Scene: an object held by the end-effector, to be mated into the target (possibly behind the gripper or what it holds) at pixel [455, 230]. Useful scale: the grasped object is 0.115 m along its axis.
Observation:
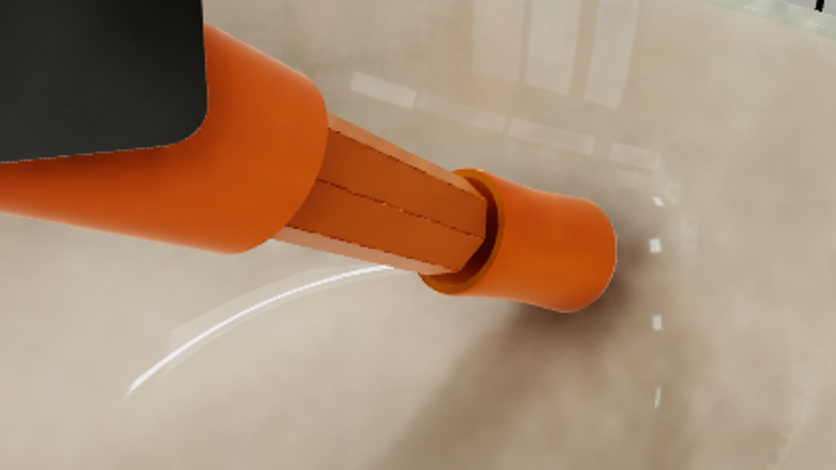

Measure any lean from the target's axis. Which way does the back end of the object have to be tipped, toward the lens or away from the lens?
Away from the lens

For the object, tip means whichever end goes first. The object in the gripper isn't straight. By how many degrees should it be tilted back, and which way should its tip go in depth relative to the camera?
6°, tip toward the camera

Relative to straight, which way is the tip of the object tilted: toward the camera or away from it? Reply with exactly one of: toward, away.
away

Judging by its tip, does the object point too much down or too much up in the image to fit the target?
down

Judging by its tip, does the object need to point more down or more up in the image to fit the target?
up
